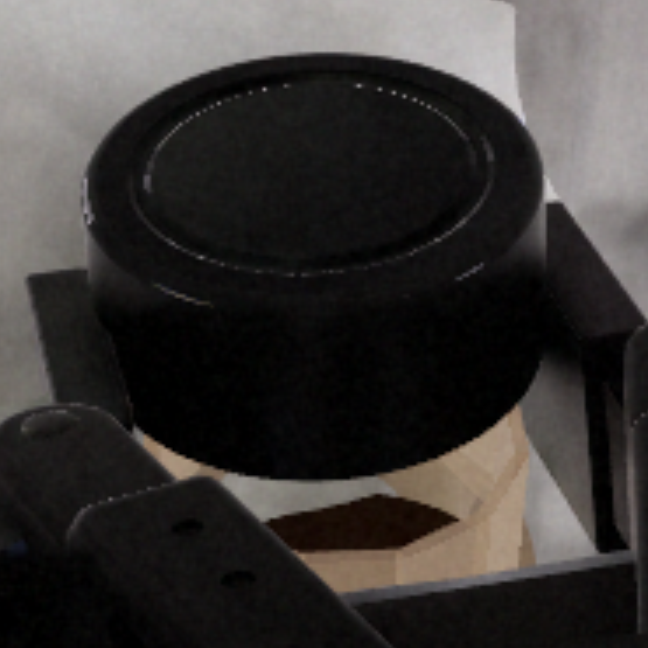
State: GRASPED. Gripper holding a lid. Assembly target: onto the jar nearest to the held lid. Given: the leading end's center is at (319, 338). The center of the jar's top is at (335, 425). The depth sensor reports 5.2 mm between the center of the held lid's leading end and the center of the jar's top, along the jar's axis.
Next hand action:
Swing the lid's top 4 degrees right and 3 degrees to the near side, pivoting on its leading end. Move the lid 2 mm right and 7 mm to the near side. Then push it straight on.
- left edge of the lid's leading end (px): (99, 341)
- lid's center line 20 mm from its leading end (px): (310, 169)
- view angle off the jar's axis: 48 degrees
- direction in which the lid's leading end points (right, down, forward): [0.08, 0.82, 0.56]
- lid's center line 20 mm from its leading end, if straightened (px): (326, 175)
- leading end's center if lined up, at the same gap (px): (336, 384)
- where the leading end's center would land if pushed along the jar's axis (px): (318, 378)
